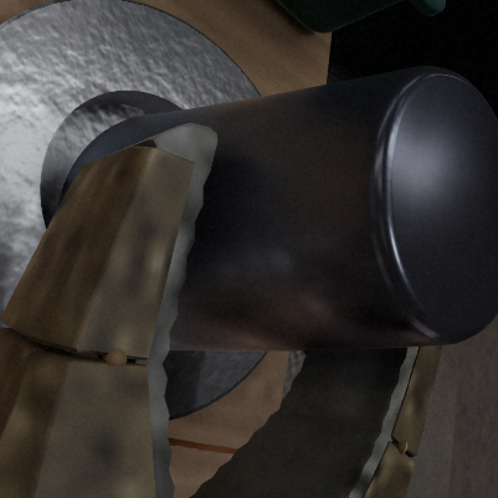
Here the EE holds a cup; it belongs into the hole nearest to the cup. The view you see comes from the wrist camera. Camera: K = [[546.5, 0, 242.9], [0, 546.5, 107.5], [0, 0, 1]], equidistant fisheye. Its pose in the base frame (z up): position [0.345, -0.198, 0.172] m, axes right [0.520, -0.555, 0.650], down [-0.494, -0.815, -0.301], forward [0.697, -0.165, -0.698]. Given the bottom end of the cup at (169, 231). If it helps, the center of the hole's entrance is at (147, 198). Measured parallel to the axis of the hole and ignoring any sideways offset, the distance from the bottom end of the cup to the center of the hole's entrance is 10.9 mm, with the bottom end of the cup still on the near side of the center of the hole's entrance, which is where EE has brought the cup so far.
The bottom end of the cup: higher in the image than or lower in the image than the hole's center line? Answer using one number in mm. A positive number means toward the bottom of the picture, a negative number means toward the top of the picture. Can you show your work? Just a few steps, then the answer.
Leading end at (169, 231), hole at (147, 198)
Gap along the axis ≈ 10.9 mm
Pushed straight in, it lands at (151, 235)
Its miss has a component of 36.9 px toward the bottom of the picture
Scale that way ≈ 3.01 px/mm
Offset = 36.9 / 3.01 = 12.3 mm
=> 12.3

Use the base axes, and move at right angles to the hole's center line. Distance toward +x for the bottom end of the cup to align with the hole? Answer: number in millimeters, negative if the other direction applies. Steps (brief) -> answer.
Move toward the bottom of the picture ≈ -12.2 mm, along [-0.42, -0.91, 0.00]
Move away from the viewer ≈ 2.6 mm, along [0.91, -0.42, 0.00]
x: -12.2 × -0.42 + 2.6 × 0.91 = 7.5 mm
=> 7.5

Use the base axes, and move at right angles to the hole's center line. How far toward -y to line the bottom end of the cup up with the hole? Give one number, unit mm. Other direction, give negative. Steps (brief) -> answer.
Move toward the bottom of the picture ≈ -12.2 mm, along [-0.42, -0.91, 0.00]
Move away from the viewer ≈ 2.6 mm, along [0.91, -0.42, 0.00]
y: -12.2 × -0.91 + 2.6 × -0.42 = 10.0 mm
=> -10.0

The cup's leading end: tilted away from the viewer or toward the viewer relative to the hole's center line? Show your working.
Leading end at (169, 231)
50 mm back along its center line: (271, 224)
If it were straight, that would be at (281, 204)
The difference has a component of 14.2 px toward the viewer
At about 2.92 px/mm, that's 14.2 / 2.92 = 4.9 mm
Its tail end leans asin(4.9 / 50) = 6° that way, so its leading end points away from the viewer
=> Away

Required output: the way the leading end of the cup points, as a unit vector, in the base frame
[0.12, 0.02, -0.99]

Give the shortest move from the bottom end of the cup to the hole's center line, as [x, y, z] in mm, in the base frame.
[7.5, 10.0, 0.0]

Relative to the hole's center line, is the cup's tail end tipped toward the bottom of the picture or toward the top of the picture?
Down

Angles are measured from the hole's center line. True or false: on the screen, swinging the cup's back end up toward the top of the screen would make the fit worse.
False

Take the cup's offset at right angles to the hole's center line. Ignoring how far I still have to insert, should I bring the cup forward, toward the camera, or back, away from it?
I should bring it back.

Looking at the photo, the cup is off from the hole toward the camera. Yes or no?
Yes

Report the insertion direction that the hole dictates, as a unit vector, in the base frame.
[0.00, 0.00, -1.00]
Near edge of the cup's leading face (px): (58, 262)
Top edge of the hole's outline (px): (118, 90)
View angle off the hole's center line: 33°
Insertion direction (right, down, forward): [-0.65, 0.30, 0.70]
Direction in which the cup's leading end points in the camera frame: [-0.60, 0.22, 0.77]
